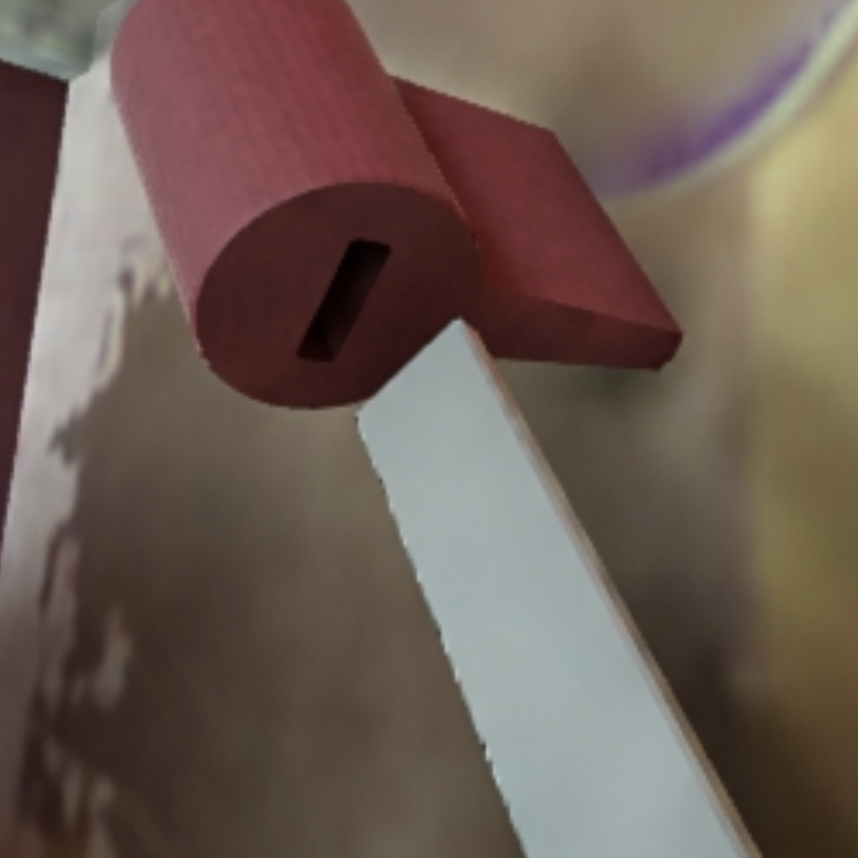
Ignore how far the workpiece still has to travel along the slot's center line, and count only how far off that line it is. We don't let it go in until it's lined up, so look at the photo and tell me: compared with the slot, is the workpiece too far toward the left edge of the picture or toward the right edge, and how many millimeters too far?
Toward the right edge, 2.9 mm
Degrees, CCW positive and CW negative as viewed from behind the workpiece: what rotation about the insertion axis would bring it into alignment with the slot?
24°
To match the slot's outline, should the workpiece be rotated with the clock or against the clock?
against
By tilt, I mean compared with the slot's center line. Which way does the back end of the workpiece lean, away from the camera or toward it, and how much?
Toward the camera, 11 degrees.
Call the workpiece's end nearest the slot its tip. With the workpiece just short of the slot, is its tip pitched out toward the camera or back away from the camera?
Back away from the camera
